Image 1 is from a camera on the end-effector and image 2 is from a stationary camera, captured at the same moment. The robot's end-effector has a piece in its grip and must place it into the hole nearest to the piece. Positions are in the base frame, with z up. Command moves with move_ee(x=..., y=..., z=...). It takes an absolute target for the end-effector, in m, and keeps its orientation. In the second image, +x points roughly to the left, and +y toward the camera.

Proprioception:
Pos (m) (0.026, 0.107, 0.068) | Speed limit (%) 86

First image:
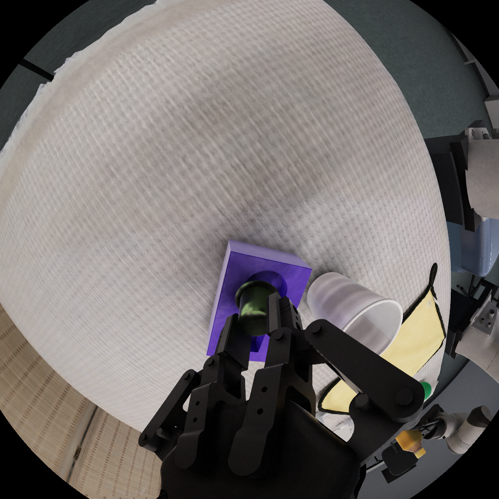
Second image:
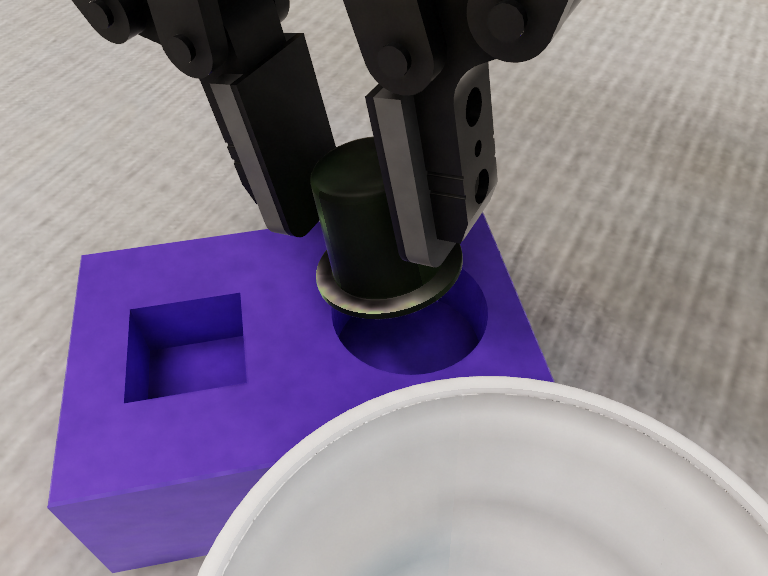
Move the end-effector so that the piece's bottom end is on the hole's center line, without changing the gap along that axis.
move_ee(x=0.021, y=0.112, z=0.068)
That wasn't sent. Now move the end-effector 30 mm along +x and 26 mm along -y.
move_ee(x=0.056, y=0.081, z=0.068)
